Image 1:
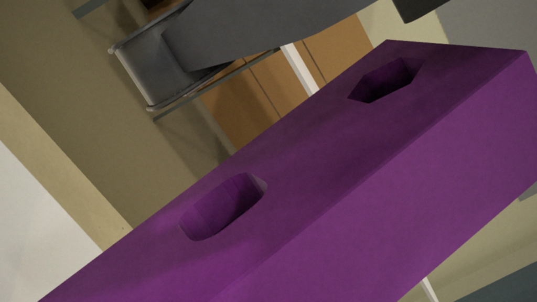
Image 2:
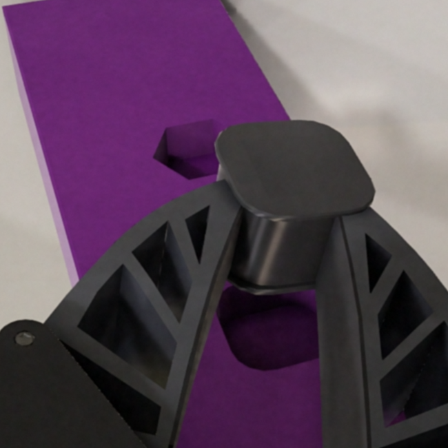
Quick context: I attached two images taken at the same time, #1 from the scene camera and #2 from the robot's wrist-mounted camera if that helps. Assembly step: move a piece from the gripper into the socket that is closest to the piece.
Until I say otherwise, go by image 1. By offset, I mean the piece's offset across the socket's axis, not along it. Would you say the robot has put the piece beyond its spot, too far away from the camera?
No

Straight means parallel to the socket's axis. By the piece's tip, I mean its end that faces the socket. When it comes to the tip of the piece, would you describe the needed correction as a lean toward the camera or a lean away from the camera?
Away

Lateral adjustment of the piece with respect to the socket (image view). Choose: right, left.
Left

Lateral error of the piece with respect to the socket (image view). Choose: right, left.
Right
